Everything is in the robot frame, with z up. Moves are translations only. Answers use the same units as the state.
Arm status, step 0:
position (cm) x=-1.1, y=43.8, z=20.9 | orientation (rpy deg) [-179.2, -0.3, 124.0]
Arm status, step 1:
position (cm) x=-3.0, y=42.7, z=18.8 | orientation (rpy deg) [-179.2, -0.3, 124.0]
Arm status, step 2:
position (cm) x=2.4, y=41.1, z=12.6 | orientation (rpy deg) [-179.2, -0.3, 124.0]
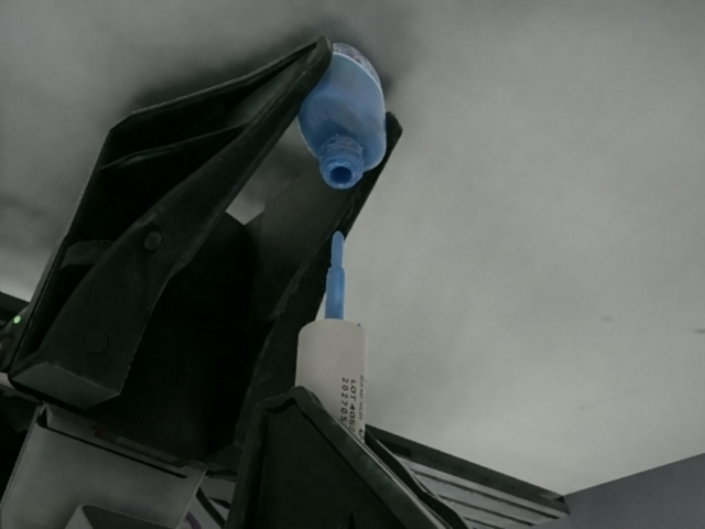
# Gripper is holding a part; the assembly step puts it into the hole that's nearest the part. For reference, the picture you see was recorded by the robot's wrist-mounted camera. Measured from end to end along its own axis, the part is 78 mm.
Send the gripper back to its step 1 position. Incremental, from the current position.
x=-5.4, y=1.6, z=6.2
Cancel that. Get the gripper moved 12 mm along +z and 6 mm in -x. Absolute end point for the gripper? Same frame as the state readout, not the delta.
x=1.8, y=41.1, z=13.8
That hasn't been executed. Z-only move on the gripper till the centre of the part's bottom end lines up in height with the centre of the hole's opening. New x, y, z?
x=2.4, y=41.1, z=11.0
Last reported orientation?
[-179.2, -0.3, 124.0]
